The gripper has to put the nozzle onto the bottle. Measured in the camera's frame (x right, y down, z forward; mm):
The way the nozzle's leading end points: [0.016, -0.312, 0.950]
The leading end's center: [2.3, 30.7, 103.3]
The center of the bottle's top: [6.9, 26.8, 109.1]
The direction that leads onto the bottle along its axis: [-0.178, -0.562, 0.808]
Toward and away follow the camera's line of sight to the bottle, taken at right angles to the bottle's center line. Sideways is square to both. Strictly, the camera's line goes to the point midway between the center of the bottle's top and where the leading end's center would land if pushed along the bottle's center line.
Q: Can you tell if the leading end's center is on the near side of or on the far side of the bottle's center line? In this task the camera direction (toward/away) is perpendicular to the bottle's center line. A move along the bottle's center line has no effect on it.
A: near side
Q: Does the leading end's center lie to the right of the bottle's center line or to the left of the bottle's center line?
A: left
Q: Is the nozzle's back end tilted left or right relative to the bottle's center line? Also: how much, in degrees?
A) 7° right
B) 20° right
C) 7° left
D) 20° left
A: C
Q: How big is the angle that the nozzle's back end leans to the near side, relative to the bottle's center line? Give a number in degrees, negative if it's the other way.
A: 19
